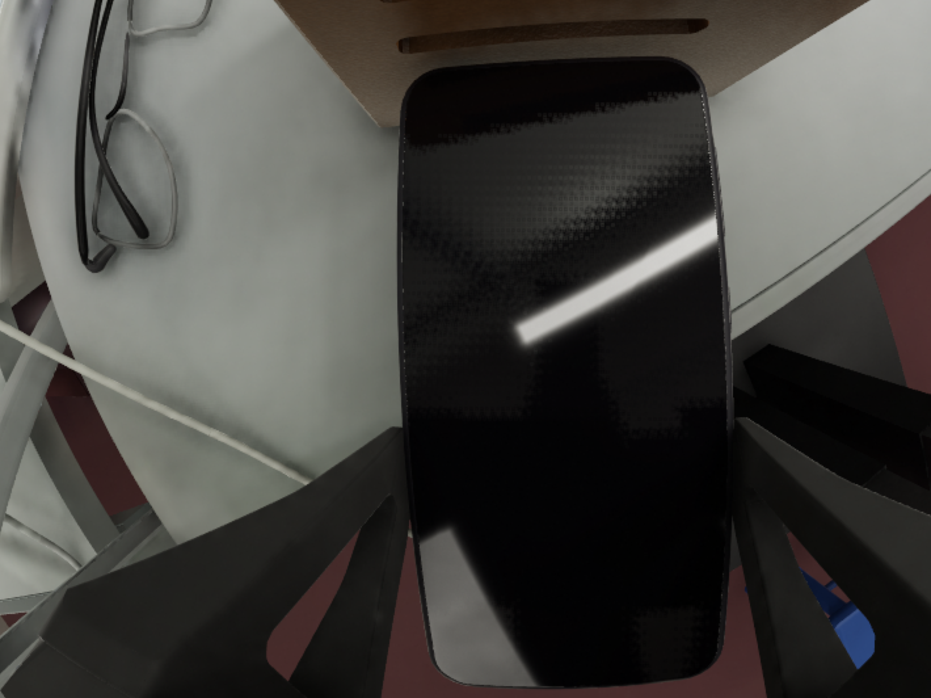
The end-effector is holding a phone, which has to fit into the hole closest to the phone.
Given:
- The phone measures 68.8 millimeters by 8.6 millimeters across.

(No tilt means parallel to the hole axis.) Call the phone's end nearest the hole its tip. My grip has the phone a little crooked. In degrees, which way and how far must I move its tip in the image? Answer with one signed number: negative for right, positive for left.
5°

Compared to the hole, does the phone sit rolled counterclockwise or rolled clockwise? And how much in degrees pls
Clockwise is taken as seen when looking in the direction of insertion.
Counterclockwise, 9°

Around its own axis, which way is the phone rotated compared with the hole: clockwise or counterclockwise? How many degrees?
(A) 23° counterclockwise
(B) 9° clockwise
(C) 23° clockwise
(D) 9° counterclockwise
D

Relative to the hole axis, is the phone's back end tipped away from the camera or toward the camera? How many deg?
Toward, 9°

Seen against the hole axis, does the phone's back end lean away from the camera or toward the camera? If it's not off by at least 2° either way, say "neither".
Toward

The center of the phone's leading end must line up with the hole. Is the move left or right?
Right

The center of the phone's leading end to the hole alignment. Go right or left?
Right

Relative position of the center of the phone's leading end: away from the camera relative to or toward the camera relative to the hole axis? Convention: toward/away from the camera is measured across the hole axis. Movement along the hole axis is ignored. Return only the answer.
Away

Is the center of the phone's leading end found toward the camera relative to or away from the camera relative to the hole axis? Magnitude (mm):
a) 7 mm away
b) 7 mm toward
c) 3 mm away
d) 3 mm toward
a

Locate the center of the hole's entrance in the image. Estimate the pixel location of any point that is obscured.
[560, 31]

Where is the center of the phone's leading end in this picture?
[552, 63]

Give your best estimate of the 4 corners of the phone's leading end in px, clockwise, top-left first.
[422, 65], [682, 52], [676, 68], [431, 79]

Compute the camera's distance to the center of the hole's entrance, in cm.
11.3 cm

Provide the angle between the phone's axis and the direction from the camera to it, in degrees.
63°

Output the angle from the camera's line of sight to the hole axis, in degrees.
68°

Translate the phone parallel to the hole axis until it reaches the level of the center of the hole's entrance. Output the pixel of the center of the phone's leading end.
[549, 44]
